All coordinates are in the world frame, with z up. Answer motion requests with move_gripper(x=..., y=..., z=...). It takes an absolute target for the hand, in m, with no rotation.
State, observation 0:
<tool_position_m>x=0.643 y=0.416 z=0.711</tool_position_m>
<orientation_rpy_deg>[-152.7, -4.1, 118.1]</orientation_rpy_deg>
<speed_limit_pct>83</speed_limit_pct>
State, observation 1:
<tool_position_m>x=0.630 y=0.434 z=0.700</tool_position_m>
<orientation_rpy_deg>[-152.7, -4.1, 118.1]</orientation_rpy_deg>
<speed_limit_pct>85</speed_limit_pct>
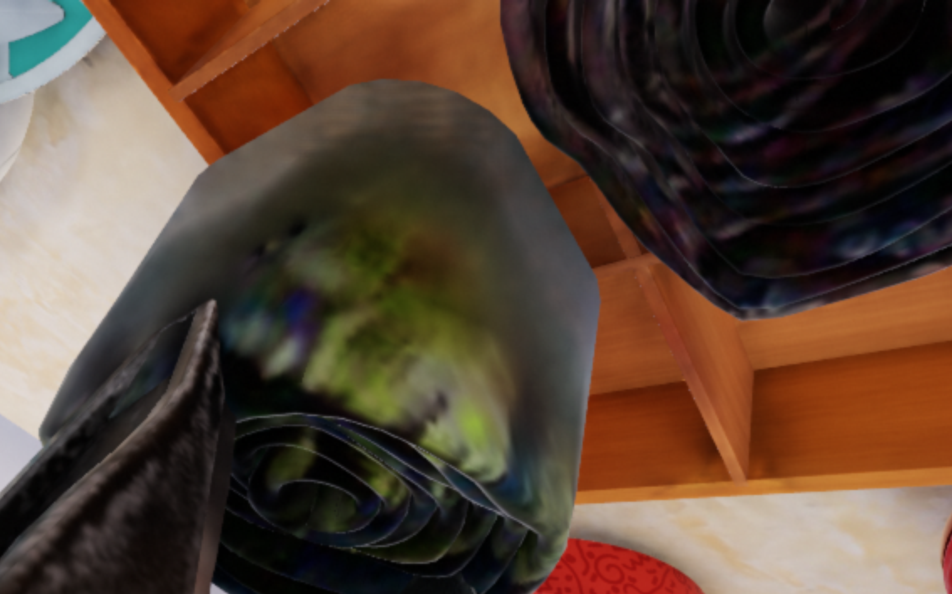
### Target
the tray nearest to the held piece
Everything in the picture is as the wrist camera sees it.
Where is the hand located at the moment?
x=0.630 y=0.434 z=0.700

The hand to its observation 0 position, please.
move_gripper(x=0.643, y=0.416, z=0.711)

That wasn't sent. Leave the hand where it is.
move_gripper(x=0.630, y=0.434, z=0.700)

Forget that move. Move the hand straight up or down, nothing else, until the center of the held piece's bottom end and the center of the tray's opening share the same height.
move_gripper(x=0.630, y=0.434, z=0.668)

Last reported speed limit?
85%
